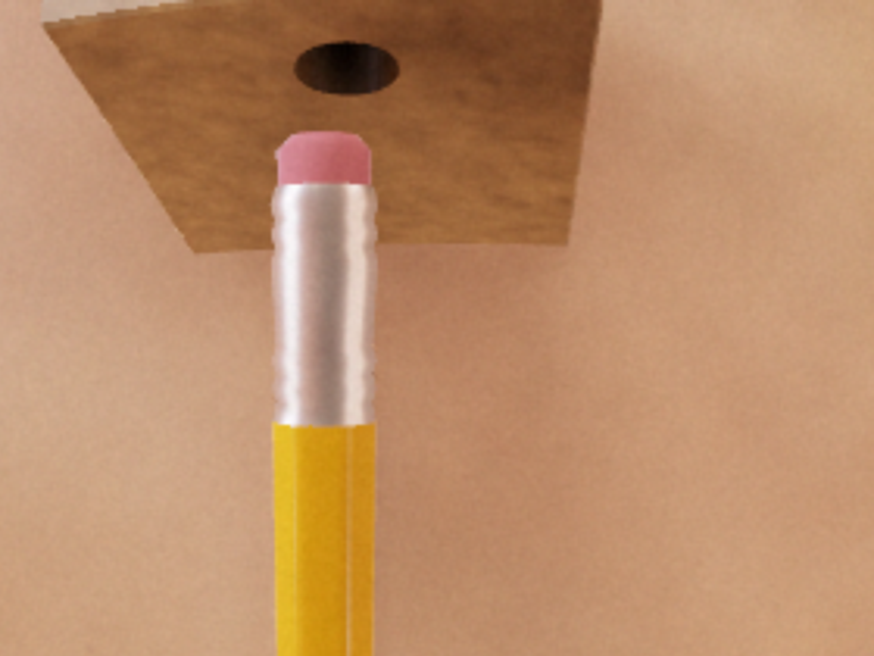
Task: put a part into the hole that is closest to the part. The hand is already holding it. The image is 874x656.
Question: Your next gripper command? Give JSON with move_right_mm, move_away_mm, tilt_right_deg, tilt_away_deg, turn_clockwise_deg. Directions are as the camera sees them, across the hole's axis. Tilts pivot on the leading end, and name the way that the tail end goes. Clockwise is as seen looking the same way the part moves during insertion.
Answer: {"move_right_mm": 1.6, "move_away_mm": 5.4, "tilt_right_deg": -1, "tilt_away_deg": -23, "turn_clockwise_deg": 0}
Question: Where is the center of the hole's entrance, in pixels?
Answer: (346, 69)
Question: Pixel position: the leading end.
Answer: (324, 135)
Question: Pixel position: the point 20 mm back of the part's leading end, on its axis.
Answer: (324, 394)
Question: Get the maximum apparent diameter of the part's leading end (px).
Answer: 94
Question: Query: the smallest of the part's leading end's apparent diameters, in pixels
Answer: 11
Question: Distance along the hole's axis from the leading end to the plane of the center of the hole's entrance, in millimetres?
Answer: 10 mm
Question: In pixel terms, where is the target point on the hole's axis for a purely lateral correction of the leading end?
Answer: (344, 169)
